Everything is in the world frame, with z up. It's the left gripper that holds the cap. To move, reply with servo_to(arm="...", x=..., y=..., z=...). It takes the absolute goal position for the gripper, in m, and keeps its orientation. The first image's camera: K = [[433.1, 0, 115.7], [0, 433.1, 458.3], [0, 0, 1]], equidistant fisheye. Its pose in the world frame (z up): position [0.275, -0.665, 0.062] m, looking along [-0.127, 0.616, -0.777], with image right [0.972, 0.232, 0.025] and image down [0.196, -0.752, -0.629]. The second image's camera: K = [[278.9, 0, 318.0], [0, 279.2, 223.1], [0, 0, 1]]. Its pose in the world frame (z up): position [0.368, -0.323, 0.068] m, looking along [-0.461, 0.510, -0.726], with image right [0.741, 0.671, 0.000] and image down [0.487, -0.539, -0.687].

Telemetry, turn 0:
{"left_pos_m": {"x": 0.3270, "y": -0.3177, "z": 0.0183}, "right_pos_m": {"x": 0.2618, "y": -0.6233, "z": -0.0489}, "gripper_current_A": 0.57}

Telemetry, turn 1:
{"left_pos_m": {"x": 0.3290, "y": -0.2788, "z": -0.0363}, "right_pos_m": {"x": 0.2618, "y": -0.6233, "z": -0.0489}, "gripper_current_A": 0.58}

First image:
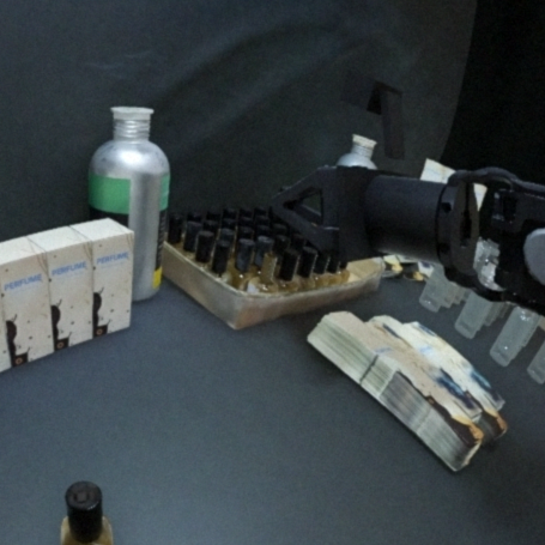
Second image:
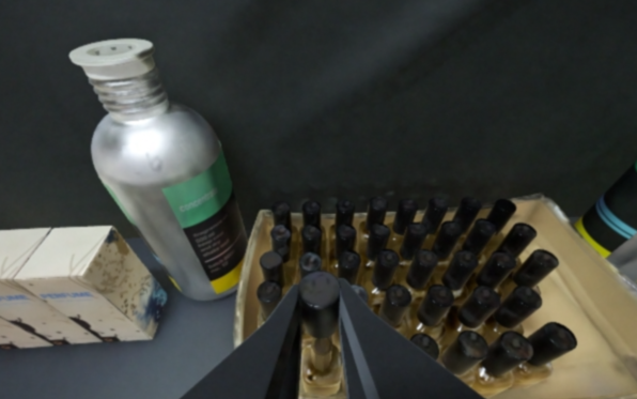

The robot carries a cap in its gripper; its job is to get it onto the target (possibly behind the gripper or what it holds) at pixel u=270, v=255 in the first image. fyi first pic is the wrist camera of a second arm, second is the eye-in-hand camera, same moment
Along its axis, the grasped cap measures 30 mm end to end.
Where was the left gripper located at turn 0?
{"x": 0.3270, "y": -0.3177, "z": 0.0183}

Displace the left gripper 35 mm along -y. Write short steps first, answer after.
Now at {"x": 0.3290, "y": -0.2788, "z": -0.0363}
Move by {"x": 0.0000, "y": -0.0350, "z": 0.0000}
x: 0.3290 + 0.0000 = 0.3290
y: -0.2788 - 0.0350 = -0.3138
z: -0.0363 + 0.0000 = -0.0363
=> servo_to(arm="left", x=0.3290, y=-0.3138, z=-0.0363)
